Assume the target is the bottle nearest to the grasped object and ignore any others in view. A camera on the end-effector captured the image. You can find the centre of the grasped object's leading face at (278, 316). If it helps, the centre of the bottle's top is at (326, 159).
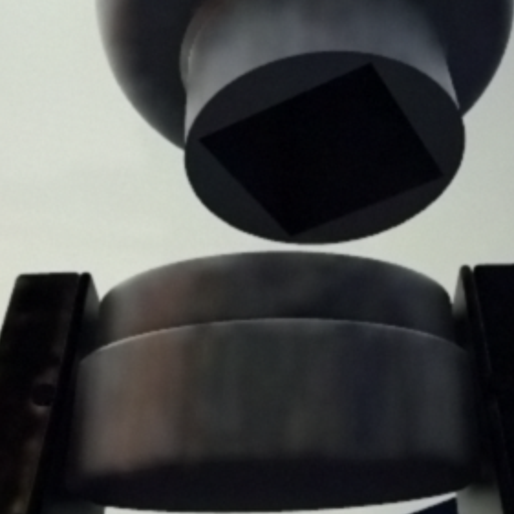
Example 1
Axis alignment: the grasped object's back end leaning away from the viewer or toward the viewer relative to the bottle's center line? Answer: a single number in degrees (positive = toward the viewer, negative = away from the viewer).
-14
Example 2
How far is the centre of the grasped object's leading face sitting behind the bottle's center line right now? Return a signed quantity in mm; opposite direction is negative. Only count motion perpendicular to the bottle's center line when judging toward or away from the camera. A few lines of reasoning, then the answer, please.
Leading end at (278, 316), bottle at (326, 159)
Gap along the axis ≈ 16.0 mm
Pushed straight on, it lands at (272, 200)
Its miss has a component of 35.6 px away from the viewer
Scale that way ≈ 5.69 px/mm
Offset = 35.6 / 5.69 = 6.3 mm
So: 6.3
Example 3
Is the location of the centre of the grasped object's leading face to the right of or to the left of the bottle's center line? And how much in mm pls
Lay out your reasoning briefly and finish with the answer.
Leading end at (278, 316), bottle at (326, 159)
Gap along the axis ≈ 16.0 mm
Pushed straight on, it lands at (272, 200)
Its miss has a component of 57.9 px to the left
Scale that way ≈ 8.63 px/mm
Offset = 57.9 / 8.63 = 6.7 mm
So: 6.7 mm left
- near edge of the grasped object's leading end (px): (262, 251)
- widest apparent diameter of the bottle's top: 284 px
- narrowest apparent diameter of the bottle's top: 193 px
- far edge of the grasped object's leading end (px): (289, 361)
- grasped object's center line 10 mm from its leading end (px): (278, 415)
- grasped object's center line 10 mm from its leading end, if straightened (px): (283, 406)
